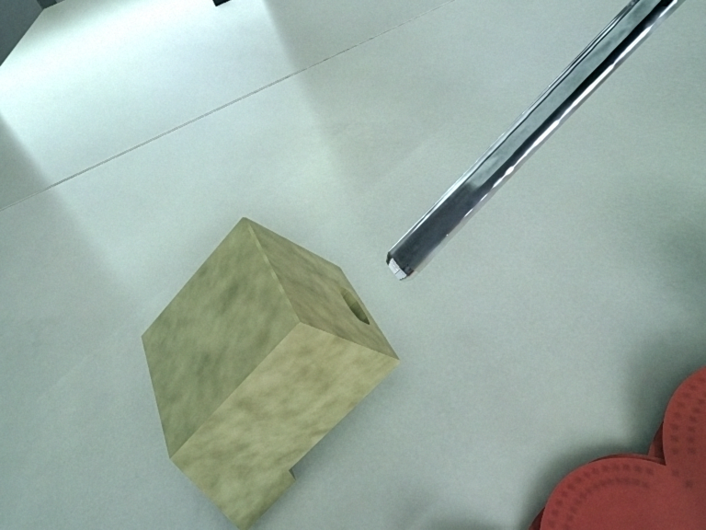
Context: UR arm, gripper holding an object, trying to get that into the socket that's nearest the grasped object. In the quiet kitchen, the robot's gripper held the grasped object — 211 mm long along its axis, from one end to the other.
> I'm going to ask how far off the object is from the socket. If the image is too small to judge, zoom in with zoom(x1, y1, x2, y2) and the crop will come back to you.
zoom(310, 130, 520, 340)
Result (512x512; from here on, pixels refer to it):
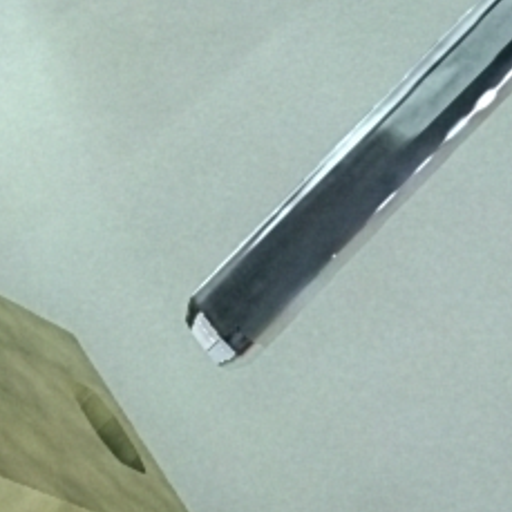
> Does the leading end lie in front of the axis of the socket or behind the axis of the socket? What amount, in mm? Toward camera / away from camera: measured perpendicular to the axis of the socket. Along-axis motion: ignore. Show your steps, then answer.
Leading end at (205, 344), socket at (106, 424)
Gap along the axis ≈ 13.8 mm
Pushed straight in, it lands at (118, 433)
Its miss has a component of 2.3 px away from the viewer
Scale that way ≈ 2.67 px/mm
Offset = 2.3 / 2.67 = 0.9 mm
Answer: 0.9 mm behind
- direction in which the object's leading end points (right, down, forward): [-0.67, 0.70, 0.25]
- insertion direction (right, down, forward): [-0.67, 0.70, 0.24]
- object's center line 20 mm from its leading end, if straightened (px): (338, 208)
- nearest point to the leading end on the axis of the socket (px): (193, 335)
